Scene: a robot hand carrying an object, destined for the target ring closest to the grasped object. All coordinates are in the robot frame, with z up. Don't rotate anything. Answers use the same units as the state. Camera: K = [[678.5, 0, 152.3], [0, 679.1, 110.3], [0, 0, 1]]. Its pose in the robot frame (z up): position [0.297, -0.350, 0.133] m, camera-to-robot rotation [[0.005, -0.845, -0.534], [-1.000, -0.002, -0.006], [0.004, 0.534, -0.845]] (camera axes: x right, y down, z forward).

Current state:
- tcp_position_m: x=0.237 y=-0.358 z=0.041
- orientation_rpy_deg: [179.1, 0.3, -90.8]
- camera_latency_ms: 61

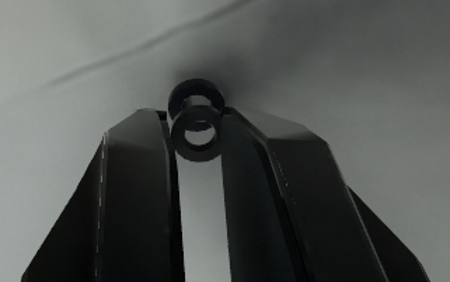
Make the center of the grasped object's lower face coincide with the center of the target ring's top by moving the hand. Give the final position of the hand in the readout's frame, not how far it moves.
x=0.239 y=-0.358 z=0.037
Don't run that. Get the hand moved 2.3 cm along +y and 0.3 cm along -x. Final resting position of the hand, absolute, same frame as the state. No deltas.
x=0.234 y=-0.335 z=0.041
